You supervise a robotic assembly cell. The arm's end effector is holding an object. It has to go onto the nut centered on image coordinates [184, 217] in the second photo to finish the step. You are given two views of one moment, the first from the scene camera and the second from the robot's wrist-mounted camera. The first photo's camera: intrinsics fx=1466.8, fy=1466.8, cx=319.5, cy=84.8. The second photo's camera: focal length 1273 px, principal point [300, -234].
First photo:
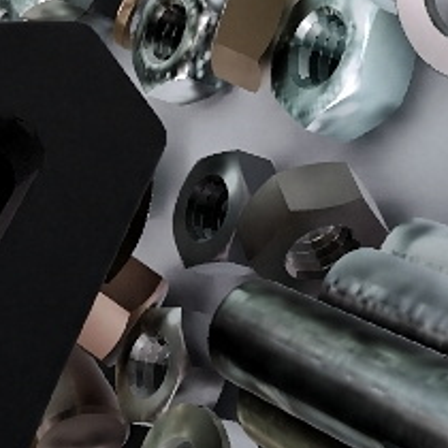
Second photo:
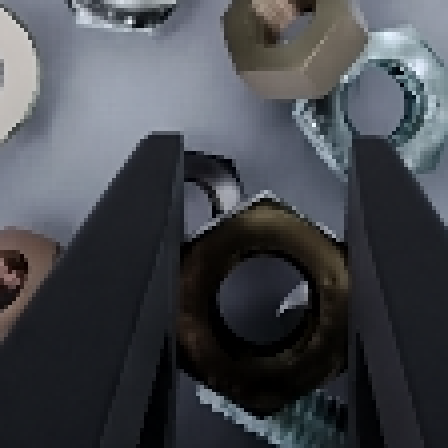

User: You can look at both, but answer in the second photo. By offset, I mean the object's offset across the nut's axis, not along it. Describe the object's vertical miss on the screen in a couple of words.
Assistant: Too far down

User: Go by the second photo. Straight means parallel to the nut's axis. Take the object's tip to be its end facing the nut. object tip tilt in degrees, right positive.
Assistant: 7

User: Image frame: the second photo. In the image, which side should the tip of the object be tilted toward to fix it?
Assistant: Left

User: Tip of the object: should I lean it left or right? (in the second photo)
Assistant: Left.

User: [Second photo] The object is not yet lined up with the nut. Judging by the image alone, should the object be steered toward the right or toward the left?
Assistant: Toward the left
